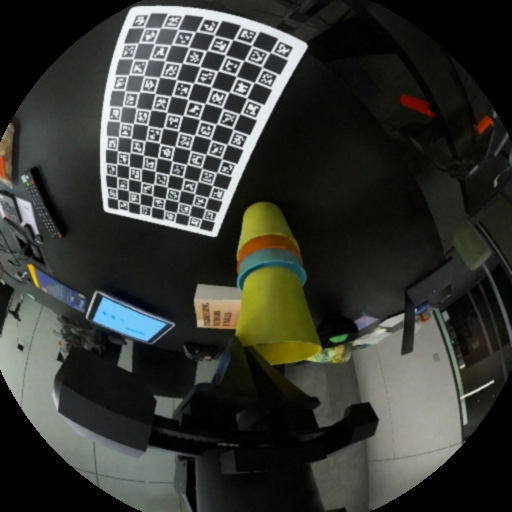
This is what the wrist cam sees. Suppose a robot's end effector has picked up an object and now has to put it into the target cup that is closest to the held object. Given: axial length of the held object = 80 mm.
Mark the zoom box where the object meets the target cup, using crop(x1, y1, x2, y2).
crop(170, 210, 350, 390)
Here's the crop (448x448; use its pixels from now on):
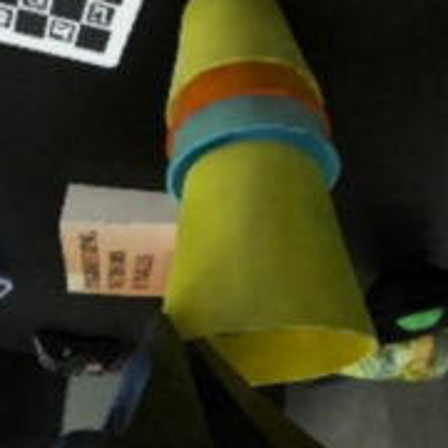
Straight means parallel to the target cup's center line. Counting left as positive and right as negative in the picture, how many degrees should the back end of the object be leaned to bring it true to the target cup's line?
-2°
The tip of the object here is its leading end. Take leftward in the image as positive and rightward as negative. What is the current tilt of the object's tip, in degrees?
-2°
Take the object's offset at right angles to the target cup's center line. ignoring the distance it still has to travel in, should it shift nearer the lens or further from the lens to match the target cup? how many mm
further from the lens, 7.1 mm
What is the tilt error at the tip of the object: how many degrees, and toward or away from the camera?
3° away from the camera
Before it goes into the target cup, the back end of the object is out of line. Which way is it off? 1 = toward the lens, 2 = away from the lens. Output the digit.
1
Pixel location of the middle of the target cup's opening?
(254, 181)
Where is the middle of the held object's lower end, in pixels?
(253, 179)
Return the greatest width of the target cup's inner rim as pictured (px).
163 px
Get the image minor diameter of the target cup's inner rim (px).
88 px
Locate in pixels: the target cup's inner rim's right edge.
(335, 170)
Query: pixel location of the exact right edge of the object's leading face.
(318, 172)
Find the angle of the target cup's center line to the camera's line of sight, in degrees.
58°
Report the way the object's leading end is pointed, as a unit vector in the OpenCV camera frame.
[-0.01, -0.72, 0.69]
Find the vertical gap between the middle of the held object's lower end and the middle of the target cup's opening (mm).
3.2 mm
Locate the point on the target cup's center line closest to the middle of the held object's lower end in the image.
(255, 187)
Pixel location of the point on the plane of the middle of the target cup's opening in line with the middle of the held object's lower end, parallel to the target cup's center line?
(252, 173)
